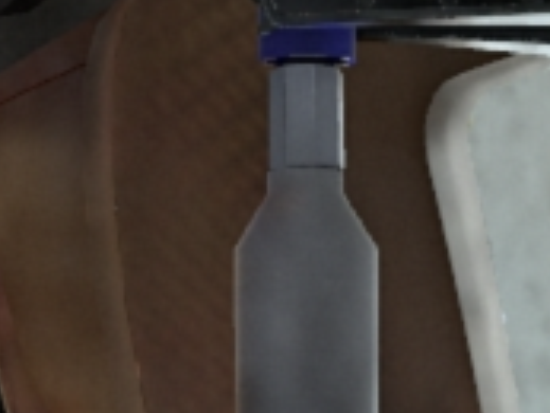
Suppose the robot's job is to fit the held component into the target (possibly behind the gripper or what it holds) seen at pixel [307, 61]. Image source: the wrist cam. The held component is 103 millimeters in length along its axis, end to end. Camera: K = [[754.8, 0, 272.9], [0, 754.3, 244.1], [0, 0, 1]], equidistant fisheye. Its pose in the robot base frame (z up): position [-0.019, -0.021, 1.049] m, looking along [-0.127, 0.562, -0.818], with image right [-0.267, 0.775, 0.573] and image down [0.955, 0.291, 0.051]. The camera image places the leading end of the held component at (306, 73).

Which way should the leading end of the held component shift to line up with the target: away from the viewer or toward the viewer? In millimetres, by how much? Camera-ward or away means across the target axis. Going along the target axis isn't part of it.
Can't tell exactly from this view: somewhere between 4 mm toward and 15 mm away. I'd look again from closer, or from another side.

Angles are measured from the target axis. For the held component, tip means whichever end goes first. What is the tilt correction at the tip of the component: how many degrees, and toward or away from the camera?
8° toward the camera

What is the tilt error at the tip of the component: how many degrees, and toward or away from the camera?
8° away from the camera

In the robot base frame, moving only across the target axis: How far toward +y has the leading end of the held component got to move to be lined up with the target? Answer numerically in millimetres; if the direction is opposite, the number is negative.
-1

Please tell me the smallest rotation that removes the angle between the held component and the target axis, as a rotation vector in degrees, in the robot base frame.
[-2, 7, 5]

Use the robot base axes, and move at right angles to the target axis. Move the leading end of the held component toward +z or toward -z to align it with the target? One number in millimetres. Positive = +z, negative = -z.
1

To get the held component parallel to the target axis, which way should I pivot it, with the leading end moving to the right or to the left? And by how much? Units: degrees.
1 degree right

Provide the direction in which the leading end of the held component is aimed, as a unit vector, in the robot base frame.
[-0.96, -0.28, -0.08]

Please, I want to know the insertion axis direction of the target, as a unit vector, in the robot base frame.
[-0.93, -0.35, 0.04]
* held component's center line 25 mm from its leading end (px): (307, 206)
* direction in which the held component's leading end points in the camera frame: [-0.01, -1.00, 0.03]
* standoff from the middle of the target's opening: 2 mm
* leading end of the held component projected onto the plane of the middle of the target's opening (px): (306, 62)
